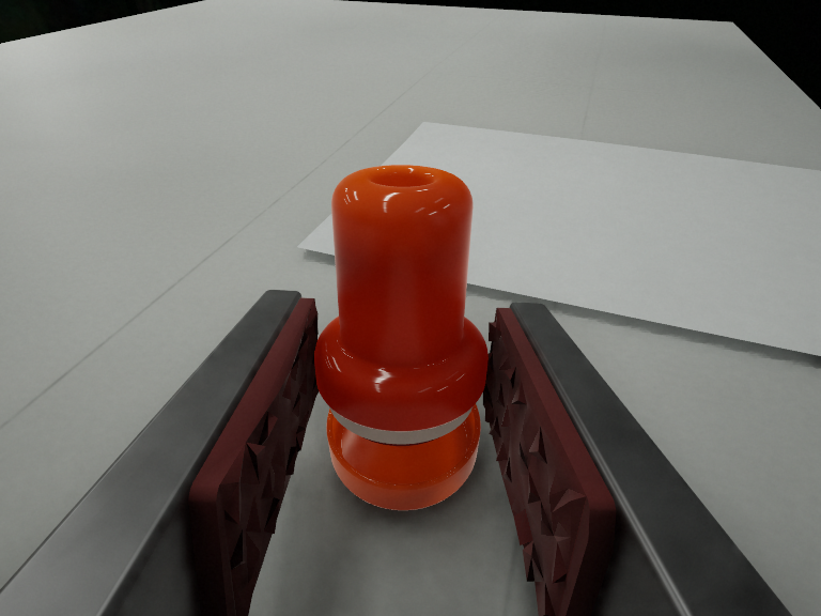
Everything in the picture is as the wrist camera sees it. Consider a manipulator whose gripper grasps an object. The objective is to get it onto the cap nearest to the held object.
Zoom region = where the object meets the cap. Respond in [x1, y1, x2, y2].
[230, 80, 710, 560]
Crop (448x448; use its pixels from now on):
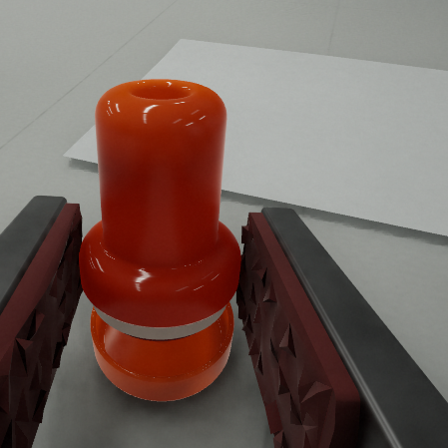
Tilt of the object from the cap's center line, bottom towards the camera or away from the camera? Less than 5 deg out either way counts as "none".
towards
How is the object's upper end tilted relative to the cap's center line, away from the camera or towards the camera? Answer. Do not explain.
away
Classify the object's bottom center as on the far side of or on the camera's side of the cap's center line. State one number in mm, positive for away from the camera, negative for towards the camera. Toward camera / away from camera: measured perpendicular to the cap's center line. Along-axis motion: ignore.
0.4
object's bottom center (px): [159, 297]
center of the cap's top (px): [162, 314]
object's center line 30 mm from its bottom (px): [161, 129]
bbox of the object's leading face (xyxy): [95, 260, 224, 346]
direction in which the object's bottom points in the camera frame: [-0.01, 0.87, 0.50]
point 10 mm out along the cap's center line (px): [161, 276]
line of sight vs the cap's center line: 37 deg
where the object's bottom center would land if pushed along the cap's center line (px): [160, 312]
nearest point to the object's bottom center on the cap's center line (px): [162, 299]
